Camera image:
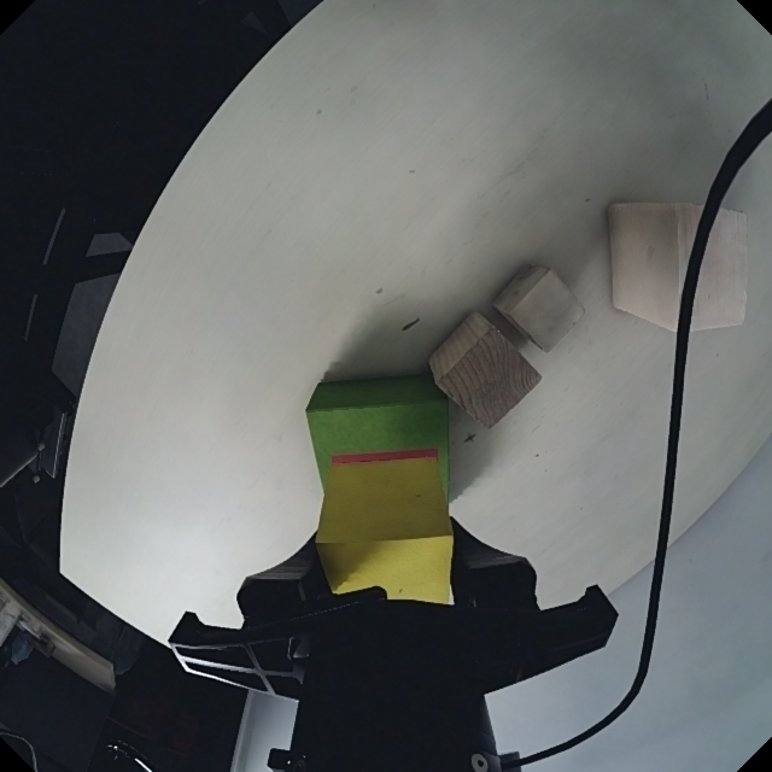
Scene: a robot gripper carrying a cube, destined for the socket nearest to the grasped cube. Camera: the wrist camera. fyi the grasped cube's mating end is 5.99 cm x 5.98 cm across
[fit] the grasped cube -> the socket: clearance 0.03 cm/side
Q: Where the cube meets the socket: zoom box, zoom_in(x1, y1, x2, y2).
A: zoom_in(240, 320, 520, 600)
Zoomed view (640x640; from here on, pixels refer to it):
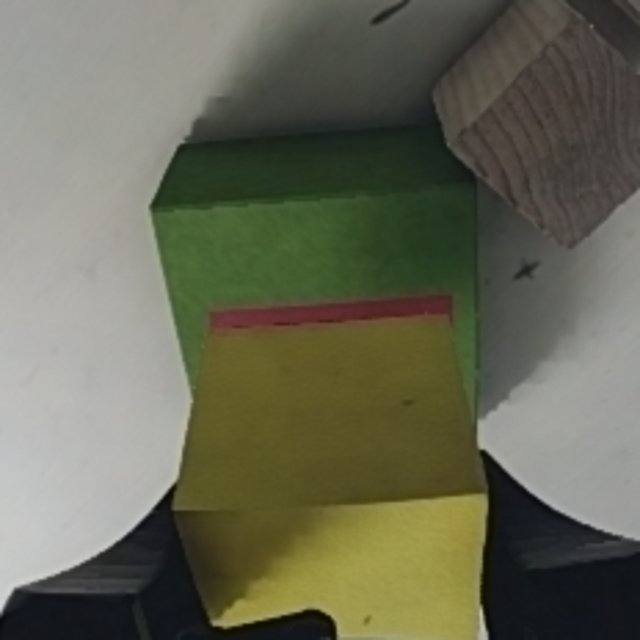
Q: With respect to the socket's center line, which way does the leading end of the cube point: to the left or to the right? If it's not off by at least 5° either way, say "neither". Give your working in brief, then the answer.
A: Leading end at (334, 413)
50 mm back along its center line: (338, 560)
If it were straight, that would be at (333, 560)
The difference has a component of 5.5 px to the right
At about 4.65 px/mm, that's 5.5 / 4.65 = 1.2 mm
Its back end leans asin(1.2 / 50) = 1° that way, so its leading end points to the left
So: neither
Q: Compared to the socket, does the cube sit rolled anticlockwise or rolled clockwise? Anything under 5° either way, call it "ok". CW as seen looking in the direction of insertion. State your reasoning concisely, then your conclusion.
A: Across its leading end, its midline runs from (222, 419) to (448, 404)
Matched to the socket, that would run from (222, 420) to (448, 402)
So it's rolled about 1° clockwise
So: ok
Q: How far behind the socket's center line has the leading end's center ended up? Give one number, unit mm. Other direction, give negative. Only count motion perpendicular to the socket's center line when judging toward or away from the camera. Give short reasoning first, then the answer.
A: Leading end at (334, 413), socket at (339, 398)
Gap along the axis ≈ 35.4 mm
Pushed straight in, it lands at (335, 336)
Its miss has a component of 62.5 px toward the viewer
Scale that way ≈ 2.56 px/mm
Offset = 62.5 / 2.56 = 24.4 mm
So: -24.4
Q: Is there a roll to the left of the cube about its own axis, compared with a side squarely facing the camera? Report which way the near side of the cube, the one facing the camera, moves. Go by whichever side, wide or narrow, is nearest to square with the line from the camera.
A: Yes
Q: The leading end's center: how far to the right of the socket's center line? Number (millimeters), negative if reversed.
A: -1.3
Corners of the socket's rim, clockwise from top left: (229, 326), (432, 312), (437, 459), (257, 470)
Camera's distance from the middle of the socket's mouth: 26.2 cm
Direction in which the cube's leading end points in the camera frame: [-0.02, -0.39, 0.92]
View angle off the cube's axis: 41°
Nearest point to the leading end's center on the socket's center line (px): (339, 477)
